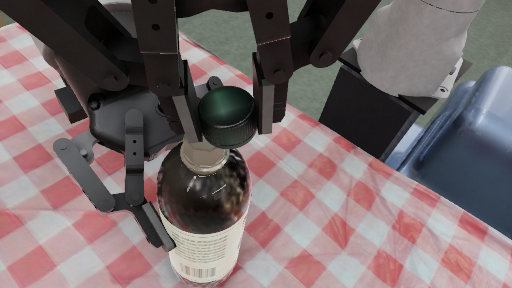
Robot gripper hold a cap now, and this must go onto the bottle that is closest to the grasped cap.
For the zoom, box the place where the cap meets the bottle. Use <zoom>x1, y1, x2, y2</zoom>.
<zoom>150, 10, 320, 180</zoom>
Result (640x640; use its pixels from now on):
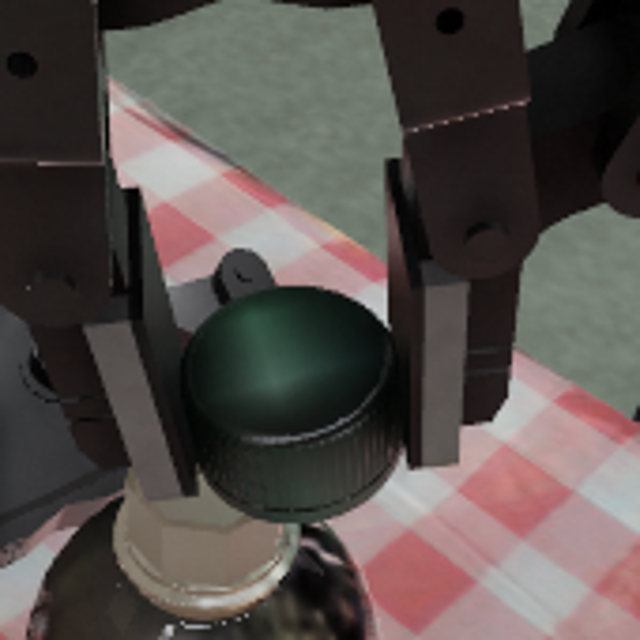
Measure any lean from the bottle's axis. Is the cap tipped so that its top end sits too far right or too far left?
left
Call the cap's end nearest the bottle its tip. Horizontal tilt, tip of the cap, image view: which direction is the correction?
Left
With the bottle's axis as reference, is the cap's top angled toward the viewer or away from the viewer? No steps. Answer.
Toward
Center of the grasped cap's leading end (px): [300, 439]
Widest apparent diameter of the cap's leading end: 207 px
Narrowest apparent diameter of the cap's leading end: 163 px
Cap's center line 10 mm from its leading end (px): [293, 395]
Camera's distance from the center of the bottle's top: 18.3 cm
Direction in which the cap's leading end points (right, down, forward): [0.02, 0.56, 0.83]
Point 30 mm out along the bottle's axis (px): [210, 319]
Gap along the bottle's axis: 8 mm
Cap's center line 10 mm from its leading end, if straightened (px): [304, 391]
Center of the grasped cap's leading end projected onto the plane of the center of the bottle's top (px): [296, 476]
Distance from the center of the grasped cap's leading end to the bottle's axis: 13 mm
